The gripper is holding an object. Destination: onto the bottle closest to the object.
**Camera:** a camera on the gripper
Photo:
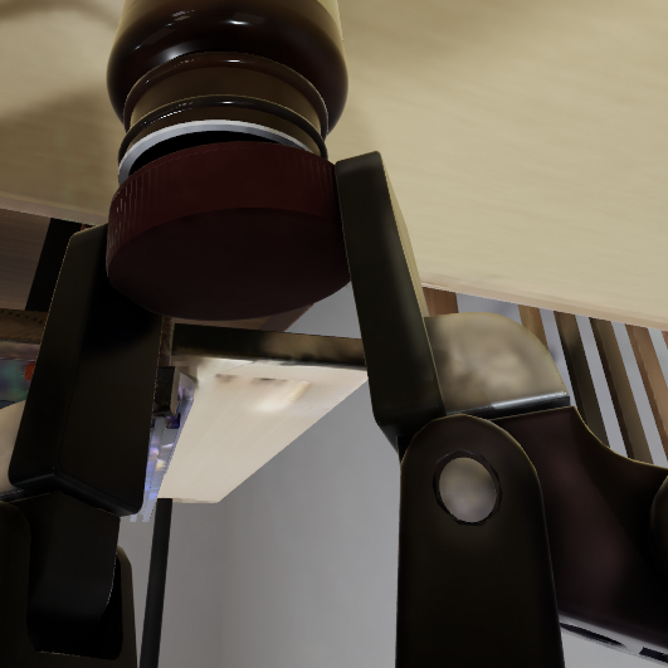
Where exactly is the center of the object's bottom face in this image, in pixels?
[235, 215]
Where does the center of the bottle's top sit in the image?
[223, 190]
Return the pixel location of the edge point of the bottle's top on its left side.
[116, 186]
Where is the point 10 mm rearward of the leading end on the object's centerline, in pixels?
[238, 270]
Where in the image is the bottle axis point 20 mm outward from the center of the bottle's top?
[216, 305]
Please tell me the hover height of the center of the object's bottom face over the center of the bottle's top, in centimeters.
0.31 cm
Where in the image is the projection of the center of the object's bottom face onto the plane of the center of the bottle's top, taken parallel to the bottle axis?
[235, 199]
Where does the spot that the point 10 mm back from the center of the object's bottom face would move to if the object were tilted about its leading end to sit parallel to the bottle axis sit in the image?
[232, 270]
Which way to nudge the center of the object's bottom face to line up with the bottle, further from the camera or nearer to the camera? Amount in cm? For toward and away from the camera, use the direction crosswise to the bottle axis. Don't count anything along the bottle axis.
Nearer, 0.28 cm
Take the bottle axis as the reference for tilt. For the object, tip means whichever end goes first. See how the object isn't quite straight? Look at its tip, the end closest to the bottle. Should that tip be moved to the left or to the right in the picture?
Right
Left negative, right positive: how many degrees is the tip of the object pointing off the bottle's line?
-4.8°
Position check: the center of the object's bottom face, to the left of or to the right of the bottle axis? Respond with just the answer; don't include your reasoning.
Right
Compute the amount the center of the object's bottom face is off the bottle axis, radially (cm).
0.36 cm
